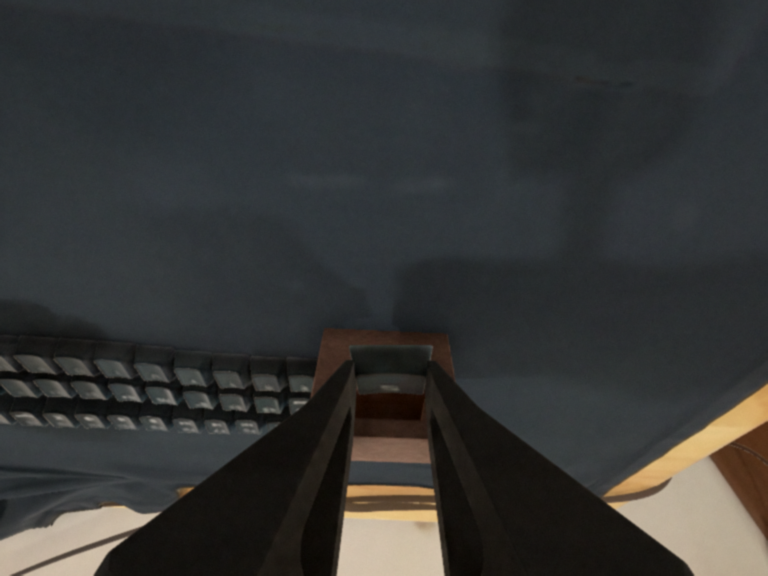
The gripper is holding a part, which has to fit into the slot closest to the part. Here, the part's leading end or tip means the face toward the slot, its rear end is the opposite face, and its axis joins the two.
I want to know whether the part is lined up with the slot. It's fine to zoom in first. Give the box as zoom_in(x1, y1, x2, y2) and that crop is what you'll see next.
zoom_in(330, 330, 480, 480)
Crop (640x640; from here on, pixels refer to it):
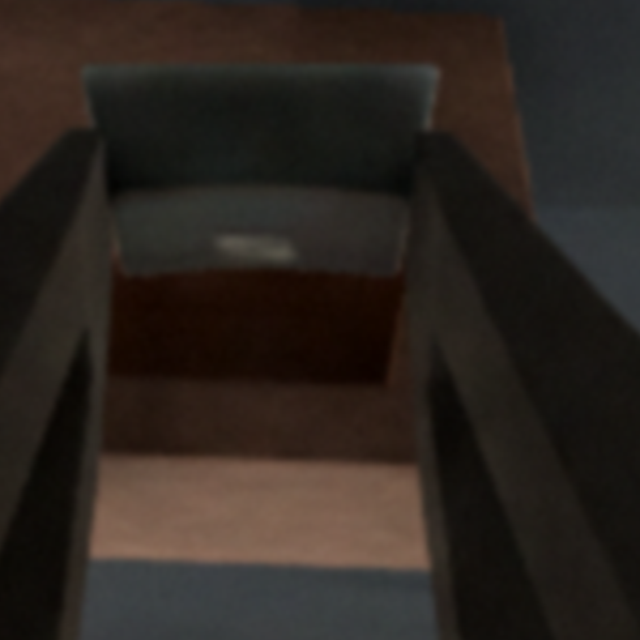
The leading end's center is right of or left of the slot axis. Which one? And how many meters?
Left, 0.0001 m
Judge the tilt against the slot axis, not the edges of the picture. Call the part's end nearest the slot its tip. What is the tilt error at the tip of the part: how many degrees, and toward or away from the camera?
5° away from the camera
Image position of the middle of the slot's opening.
(249, 314)
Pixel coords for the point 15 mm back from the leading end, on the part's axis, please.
(259, 130)
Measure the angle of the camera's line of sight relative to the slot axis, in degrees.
30°
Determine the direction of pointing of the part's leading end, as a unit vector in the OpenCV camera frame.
[0.01, 0.70, 0.72]
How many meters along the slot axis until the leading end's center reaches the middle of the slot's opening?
0.0130 m
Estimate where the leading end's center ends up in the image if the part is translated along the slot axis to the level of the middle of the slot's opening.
(249, 309)
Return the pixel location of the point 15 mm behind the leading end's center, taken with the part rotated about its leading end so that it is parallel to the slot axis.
(272, 117)
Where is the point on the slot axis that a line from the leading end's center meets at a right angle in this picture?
(259, 232)
